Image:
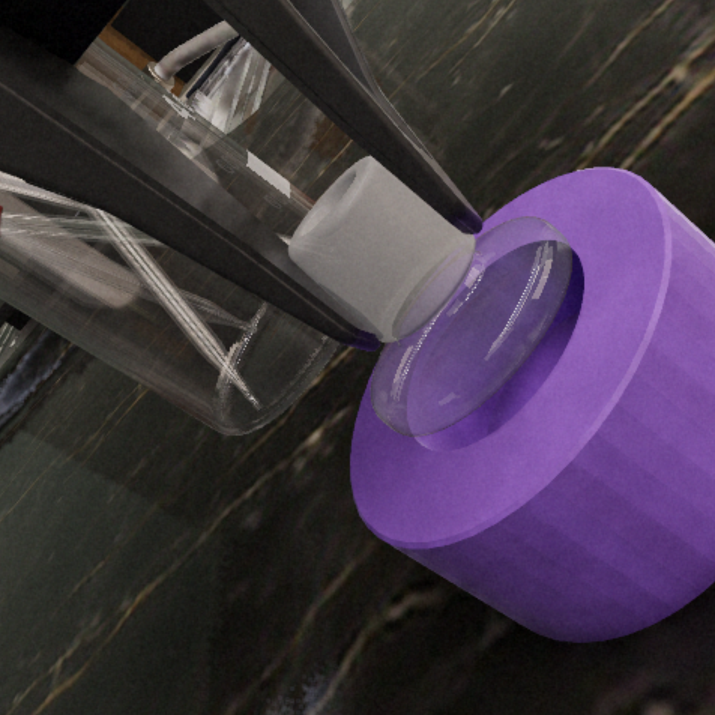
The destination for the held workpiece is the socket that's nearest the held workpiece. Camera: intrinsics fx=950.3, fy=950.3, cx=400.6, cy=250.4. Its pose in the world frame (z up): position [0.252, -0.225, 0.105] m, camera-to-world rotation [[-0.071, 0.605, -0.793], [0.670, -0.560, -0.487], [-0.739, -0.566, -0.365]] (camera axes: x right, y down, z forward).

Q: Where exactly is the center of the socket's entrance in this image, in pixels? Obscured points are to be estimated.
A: (489, 341)
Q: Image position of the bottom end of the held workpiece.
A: (482, 335)
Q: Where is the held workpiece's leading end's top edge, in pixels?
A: (564, 238)
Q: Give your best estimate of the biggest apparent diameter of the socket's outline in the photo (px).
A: 247 px
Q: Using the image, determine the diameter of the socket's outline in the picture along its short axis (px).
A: 121 px
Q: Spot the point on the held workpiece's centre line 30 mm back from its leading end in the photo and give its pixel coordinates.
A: (331, 205)
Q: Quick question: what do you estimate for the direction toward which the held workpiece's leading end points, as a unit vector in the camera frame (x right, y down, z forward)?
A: [0.73, 0.63, 0.25]
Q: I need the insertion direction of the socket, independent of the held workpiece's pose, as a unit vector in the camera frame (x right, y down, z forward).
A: [0.74, 0.57, 0.37]
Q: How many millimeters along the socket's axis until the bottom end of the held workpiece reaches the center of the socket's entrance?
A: 5.2 mm
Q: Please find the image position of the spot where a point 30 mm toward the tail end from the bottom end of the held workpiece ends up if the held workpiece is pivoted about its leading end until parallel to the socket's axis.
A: (327, 219)
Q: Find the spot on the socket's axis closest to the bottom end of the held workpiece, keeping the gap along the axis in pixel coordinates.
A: (466, 323)
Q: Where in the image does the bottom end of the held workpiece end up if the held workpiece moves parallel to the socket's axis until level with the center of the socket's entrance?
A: (506, 353)
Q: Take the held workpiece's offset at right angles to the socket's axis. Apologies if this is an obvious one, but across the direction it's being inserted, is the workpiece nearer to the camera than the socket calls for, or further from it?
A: nearer
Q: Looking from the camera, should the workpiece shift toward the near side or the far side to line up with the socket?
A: Far side
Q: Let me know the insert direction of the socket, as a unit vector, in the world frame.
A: [0.00, 0.00, -1.00]
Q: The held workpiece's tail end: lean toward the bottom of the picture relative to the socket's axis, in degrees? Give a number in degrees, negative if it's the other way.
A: -4
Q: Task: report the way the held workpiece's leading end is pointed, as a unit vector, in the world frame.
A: [0.13, 0.01, -0.99]
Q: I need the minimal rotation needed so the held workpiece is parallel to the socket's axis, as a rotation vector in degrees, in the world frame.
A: [-1, 8, 0]
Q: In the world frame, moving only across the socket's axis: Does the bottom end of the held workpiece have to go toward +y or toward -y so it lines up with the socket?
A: -y
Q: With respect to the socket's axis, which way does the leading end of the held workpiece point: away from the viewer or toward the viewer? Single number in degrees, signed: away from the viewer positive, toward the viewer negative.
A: -7
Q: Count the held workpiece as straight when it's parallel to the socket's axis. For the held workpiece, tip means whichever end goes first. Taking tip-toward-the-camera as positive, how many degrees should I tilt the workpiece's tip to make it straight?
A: -7 degrees
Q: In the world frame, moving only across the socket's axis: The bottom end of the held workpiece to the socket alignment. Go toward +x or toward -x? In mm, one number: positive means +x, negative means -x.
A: -5.5
